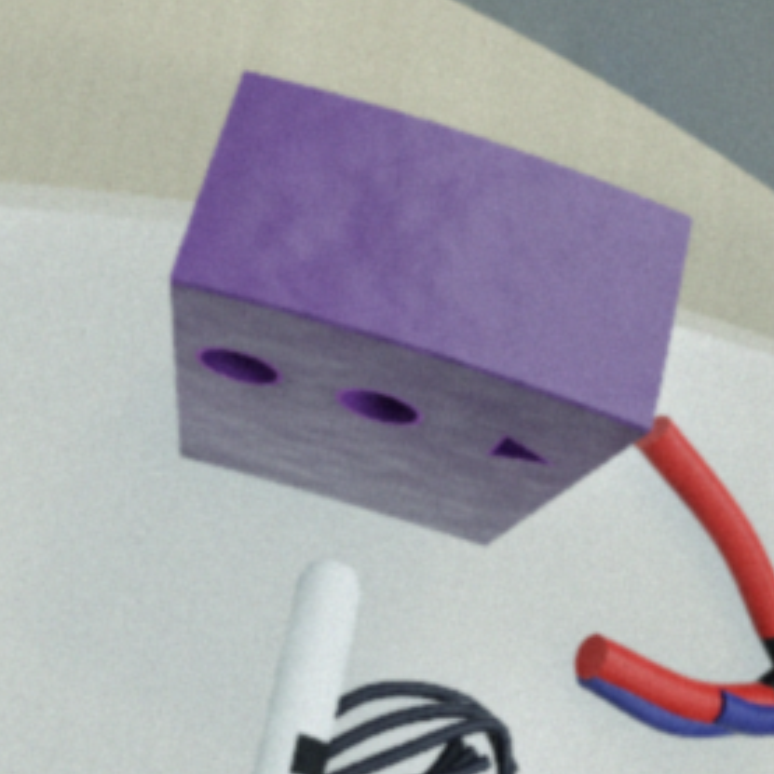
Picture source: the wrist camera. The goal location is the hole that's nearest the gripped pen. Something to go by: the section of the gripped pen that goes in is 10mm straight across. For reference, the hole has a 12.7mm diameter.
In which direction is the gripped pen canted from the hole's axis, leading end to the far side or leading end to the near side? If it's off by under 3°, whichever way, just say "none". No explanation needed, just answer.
far side

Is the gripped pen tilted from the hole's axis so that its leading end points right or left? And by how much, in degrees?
left, 3°

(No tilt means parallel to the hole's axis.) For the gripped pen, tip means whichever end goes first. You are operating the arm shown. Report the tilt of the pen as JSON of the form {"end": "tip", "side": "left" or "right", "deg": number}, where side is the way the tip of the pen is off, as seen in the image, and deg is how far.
{"end": "tip", "side": "left", "deg": 3}

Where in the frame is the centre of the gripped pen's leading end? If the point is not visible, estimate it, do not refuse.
(331, 573)

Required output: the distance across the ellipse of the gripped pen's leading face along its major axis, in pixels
59 px

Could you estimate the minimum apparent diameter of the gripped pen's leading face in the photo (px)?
28 px

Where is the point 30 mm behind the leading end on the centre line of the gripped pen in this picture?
(291, 752)

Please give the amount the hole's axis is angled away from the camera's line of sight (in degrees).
70°

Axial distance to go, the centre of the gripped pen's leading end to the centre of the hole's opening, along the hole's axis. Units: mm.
29.1 mm

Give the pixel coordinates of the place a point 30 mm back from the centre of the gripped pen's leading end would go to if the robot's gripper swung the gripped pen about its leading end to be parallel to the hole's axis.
(278, 760)

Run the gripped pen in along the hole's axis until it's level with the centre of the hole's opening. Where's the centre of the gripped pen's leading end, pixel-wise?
(379, 402)
